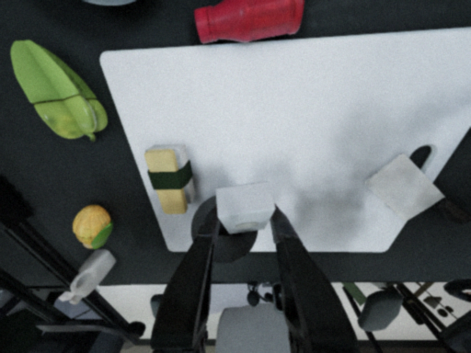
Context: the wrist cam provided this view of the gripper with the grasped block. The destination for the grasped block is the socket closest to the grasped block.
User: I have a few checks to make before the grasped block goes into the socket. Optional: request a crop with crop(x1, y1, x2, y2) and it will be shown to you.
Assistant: crop(180, 150, 320, 290)
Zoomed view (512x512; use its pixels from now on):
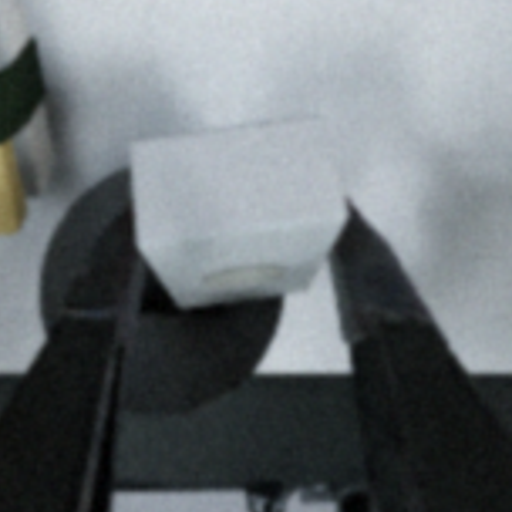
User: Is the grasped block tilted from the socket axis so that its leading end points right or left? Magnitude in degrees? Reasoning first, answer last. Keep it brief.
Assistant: Leading end at x=238, y=263
50 mm back along its center line: x=236, y=209
If it were straight, that would be at x=236, y=208
The difference has a component of 0.6 px left
At about 4.87 px/mm, that's 0.6 / 4.87 = 0.1 mm
Its back end leans asin(0.1 / 50) = 0° that way
=> 0°
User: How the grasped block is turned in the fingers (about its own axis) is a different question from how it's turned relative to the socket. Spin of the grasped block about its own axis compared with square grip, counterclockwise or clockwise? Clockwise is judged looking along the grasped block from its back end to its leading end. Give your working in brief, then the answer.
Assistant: Across its leading end, its midline runs from x=174, y=272 to x=301, y=254
Square in the fingers, that would run from x=174, y=263 to x=303, y=262
So it's rolled about 7° counterclockwise
=> Counterclockwise
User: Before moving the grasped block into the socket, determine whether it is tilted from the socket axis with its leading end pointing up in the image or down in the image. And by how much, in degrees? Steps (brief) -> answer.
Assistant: Leading end at x=238, y=263
50 mm back along its center line: x=236, y=209
If it were straight, that would be at x=236, y=208
The difference has a component of 1.6 px down in the image
At about 4.72 px/mm, that's 1.6 / 4.72 = 0.3 mm
Its back end leans asin(0.3 / 50) = 0° that way
=> 0°
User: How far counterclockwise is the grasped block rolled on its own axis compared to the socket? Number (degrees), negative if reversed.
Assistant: 7
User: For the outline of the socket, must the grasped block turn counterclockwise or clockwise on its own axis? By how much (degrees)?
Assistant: 7° clockwise
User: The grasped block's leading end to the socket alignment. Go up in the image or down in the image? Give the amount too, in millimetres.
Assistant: 1.3 mm down
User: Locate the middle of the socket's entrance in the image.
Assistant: x=161, y=274
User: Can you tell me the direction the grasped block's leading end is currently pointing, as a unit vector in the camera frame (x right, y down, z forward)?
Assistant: [0.07, 0.48, 0.88]
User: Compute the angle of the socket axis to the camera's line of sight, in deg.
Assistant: 14
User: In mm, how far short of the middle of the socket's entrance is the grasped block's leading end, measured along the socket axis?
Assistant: Can't tell exactly when looking along the axis: probably 0 to 17 mm. A side view would settle it.
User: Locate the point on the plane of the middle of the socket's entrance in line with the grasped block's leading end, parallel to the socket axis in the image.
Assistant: x=238, y=268
